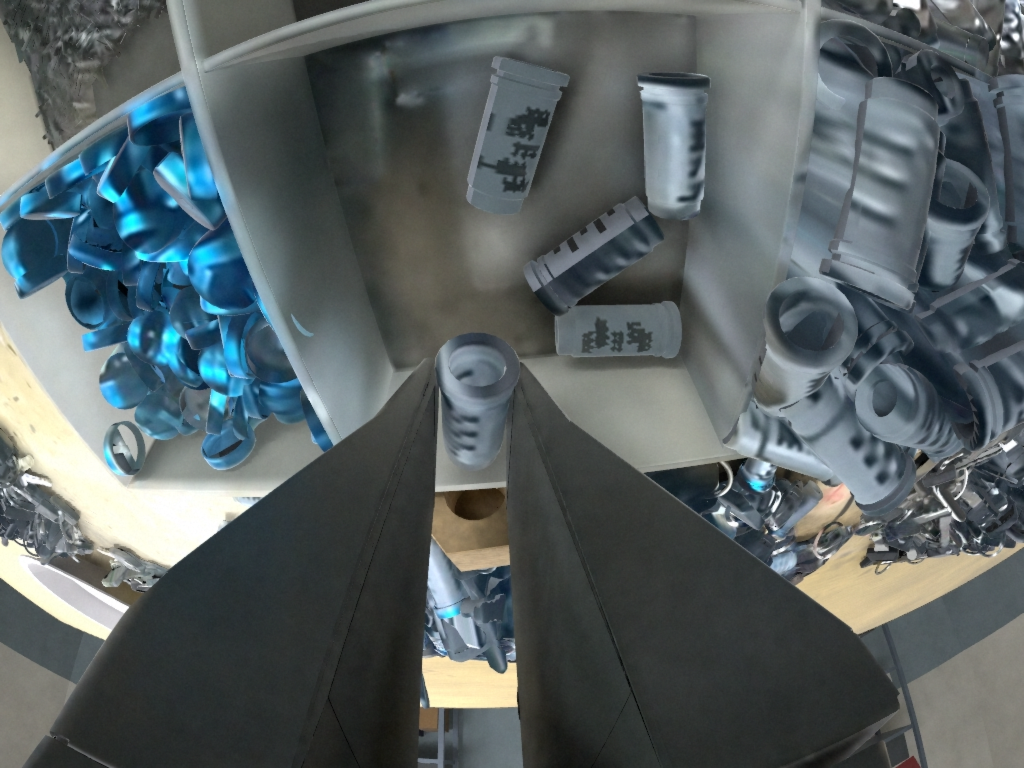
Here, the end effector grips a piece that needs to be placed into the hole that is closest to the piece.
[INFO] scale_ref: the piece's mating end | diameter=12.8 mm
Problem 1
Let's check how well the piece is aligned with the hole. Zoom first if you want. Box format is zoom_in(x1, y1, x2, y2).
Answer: zoom_in(370, 330, 620, 580)
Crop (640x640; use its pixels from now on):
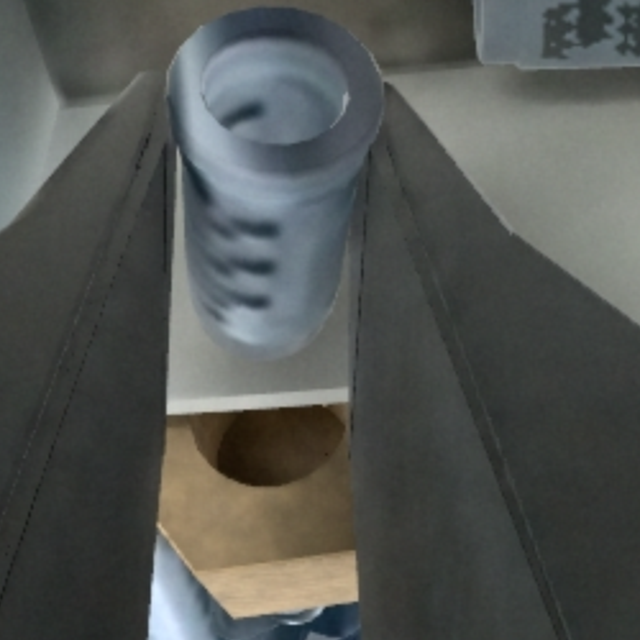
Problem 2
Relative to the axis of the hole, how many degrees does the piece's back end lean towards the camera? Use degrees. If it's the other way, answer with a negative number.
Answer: -2
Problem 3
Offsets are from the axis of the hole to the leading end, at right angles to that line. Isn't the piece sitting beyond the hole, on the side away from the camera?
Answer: Yes
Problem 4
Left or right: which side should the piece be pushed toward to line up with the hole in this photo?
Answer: left
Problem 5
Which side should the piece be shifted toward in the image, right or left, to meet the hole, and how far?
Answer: Left, 2 mm
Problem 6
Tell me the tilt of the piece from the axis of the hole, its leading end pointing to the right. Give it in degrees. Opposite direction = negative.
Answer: -9
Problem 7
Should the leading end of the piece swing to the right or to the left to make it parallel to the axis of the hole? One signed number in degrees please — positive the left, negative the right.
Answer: -9
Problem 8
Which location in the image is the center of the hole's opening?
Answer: (268, 409)
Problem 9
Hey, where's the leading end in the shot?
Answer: (261, 303)
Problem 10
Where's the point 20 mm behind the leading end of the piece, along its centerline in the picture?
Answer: (269, 171)
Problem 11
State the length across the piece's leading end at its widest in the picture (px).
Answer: 132
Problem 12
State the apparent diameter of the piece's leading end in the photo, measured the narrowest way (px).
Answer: 115
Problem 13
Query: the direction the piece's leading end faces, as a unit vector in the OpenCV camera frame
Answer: [-0.10, 0.60, 0.80]
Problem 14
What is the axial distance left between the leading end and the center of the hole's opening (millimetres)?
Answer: 11
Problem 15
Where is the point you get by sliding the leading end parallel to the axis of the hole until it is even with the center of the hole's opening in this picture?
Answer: (274, 351)
